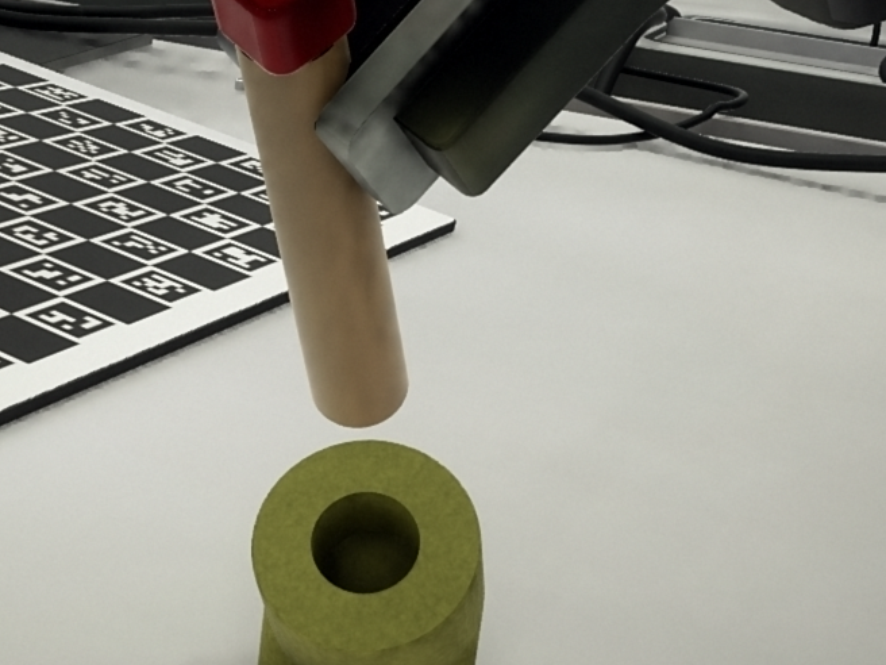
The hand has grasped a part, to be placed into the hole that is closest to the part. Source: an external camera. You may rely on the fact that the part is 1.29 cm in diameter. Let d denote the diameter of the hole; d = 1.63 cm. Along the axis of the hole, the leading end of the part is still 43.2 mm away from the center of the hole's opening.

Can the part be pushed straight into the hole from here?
No. Move the part 3.2 mm left and 3.0 mm toward the camera. Then slide it straight in.

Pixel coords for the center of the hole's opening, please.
[365, 542]

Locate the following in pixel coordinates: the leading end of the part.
[359, 383]

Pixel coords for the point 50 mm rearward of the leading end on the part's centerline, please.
[316, 165]

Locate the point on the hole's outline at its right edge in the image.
[419, 532]

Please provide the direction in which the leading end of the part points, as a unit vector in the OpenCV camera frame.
[0.13, 0.54, 0.83]

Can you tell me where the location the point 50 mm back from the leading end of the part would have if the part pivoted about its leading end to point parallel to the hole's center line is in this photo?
[322, 167]

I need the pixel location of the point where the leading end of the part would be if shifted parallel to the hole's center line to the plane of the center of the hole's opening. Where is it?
[382, 520]
